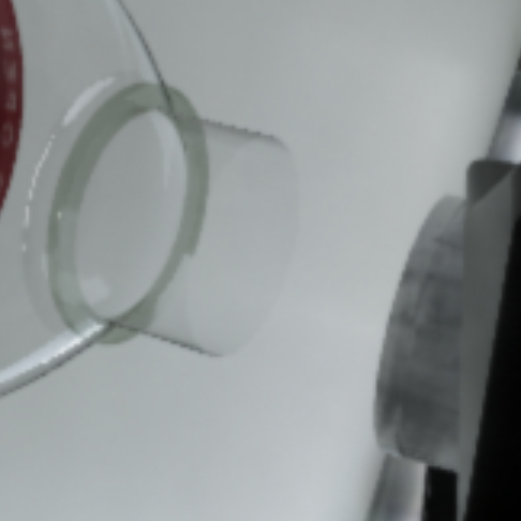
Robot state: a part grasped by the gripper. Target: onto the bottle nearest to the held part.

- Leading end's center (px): (420, 324)
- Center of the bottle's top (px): (141, 217)
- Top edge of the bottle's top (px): (177, 88)
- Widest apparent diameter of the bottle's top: 268 px
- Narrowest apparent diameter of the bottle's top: 140 px
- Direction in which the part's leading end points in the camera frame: [-0.94, -0.25, 0.24]
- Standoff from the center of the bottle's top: 33 mm
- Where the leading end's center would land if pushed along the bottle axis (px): (159, 248)
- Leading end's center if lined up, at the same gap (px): (411, 294)
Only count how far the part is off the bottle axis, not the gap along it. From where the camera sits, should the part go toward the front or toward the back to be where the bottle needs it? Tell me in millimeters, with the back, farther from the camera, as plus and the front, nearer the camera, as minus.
-6 mm
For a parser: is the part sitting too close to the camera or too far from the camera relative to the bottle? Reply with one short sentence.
It is too far from the camera.
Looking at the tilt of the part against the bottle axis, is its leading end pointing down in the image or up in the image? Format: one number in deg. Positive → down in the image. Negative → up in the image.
2
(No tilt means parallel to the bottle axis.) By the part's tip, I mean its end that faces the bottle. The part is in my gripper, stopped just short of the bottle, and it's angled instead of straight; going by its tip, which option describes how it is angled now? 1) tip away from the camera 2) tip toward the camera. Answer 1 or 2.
2
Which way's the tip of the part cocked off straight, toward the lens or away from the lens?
Toward
